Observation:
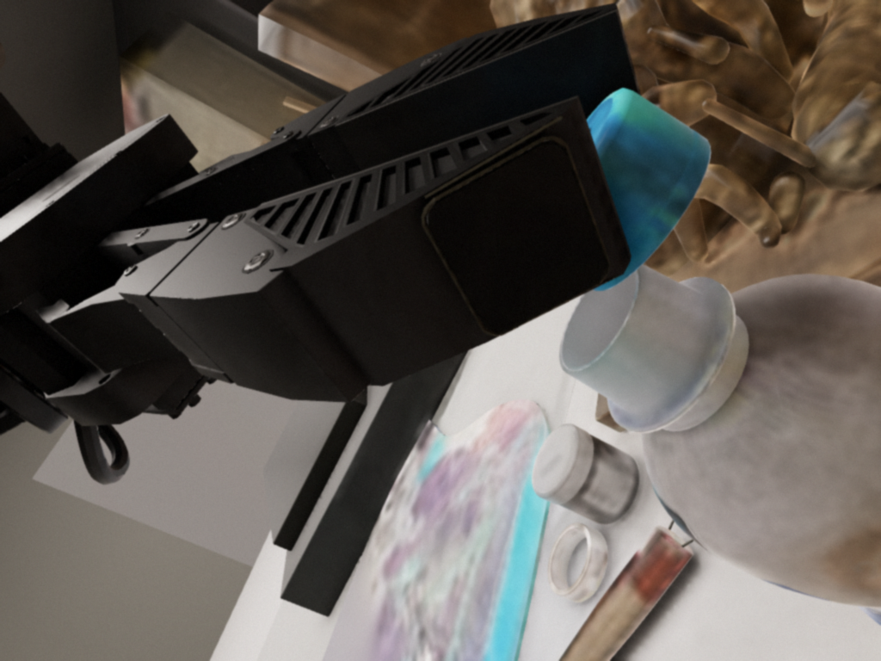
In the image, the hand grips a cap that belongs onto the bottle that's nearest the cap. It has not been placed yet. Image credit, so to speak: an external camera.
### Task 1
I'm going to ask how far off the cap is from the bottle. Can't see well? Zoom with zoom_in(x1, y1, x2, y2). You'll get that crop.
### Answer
zoom_in(351, 0, 881, 530)
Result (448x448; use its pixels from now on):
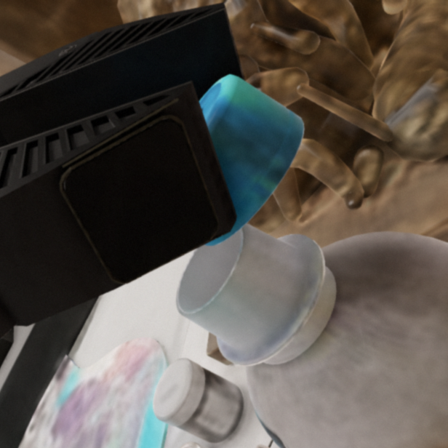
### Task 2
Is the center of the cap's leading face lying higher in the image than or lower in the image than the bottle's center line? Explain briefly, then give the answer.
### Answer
Leading end at (248, 183), bottle at (208, 267)
Gap along the axis ≈ 4.2 mm
Pushed straight on, it lands at (265, 193)
Its miss has a component of 92.2 px toward the top of the picture
Scale that way ≈ 4.72 px/mm
Offset = 92.2 / 4.72 = 19.5 mm
So: Higher
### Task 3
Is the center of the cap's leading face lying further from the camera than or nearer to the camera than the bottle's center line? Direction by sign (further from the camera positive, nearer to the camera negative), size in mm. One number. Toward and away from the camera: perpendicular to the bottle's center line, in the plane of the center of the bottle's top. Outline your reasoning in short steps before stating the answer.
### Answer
Leading end at (248, 183), bottle at (208, 267)
Gap along the axis ≈ 4.2 mm
Pushed straight on, it lands at (265, 193)
Its miss has a component of 6.8 px nearer to the camera
Scale that way ≈ 1.93 px/mm
Offset = 6.8 / 1.93 = 3.5 mm
So: -3.5
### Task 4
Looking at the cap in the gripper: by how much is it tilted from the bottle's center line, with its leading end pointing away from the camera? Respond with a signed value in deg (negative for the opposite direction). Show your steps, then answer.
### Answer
If it were straight, the cap would be seen about 67° from end-on
It's seen about 73° from end-on
Its back end leans 73 - 67 = 6° further from the camera, so its leading end points nearer to the camera
So: -6
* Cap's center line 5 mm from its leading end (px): (229, 170)
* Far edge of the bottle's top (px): (192, 253)
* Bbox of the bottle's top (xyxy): [175, 218, 246, 317]
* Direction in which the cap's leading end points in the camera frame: [0.85, 0.52, 0.11]
